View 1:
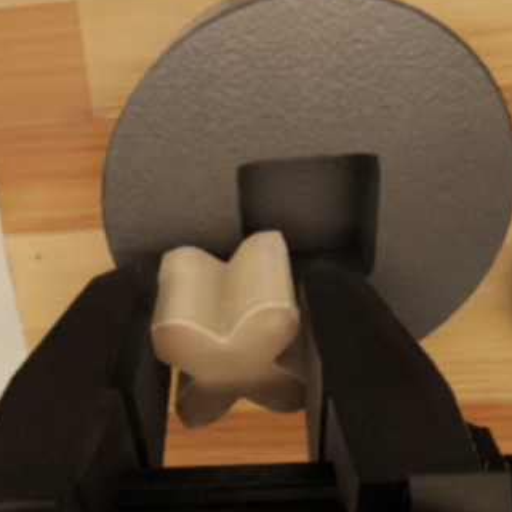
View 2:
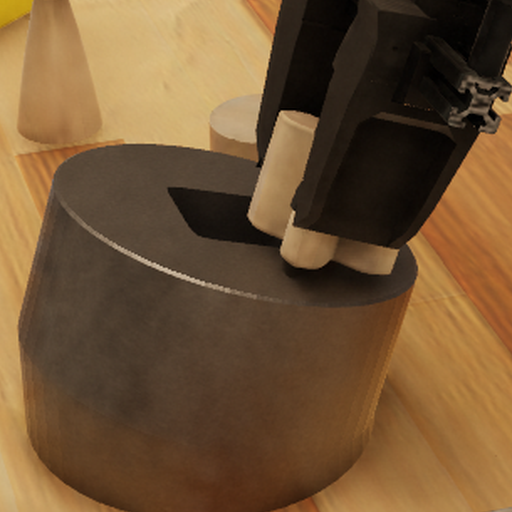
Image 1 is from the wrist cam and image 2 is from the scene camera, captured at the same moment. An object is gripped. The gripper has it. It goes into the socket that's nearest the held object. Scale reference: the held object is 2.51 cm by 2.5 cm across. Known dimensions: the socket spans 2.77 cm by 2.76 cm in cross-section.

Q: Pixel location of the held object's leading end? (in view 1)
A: [233, 289]
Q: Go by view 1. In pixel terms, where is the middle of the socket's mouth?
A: [308, 224]
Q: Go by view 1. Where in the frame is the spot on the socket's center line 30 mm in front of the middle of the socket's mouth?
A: [331, 307]
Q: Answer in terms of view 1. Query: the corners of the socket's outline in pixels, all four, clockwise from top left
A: [233, 161], [383, 150], [374, 278], [244, 287]
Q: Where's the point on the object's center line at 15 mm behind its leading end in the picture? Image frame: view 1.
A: [233, 333]
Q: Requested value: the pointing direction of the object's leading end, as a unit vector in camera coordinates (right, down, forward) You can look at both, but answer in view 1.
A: [-0.01, -0.56, 0.83]
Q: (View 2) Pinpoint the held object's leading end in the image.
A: [316, 247]
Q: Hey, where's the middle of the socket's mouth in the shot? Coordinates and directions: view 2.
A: [237, 217]
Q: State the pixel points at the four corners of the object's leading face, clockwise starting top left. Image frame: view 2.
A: [241, 216], [340, 226], [392, 278], [290, 269]
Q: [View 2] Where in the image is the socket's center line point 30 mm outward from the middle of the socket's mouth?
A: [273, 91]
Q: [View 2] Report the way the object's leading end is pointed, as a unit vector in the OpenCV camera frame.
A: [-0.28, 0.90, 0.32]
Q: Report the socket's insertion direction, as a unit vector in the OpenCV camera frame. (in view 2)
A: [-0.26, 0.91, 0.33]
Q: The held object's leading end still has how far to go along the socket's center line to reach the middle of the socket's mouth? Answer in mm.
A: 2.1 mm
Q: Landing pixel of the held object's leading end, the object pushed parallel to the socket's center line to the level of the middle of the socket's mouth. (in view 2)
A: [313, 255]
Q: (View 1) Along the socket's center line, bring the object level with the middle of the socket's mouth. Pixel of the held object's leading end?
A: [234, 283]
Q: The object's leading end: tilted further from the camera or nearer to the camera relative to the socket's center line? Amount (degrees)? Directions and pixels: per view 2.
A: 0.4° nearer
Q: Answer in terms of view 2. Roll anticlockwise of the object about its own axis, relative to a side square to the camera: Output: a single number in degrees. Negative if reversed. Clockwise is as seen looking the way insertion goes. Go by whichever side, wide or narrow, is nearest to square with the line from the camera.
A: 33.0
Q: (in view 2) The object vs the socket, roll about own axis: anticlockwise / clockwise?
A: anticlockwise
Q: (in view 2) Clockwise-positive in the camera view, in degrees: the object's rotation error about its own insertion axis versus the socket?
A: -7.6°
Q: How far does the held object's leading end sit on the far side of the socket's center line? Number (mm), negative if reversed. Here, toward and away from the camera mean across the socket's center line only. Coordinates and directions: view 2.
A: -9.6
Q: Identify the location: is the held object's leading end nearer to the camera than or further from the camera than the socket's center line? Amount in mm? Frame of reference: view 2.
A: 9.6 mm nearer
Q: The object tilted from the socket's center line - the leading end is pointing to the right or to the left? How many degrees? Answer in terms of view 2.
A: 1.5° left
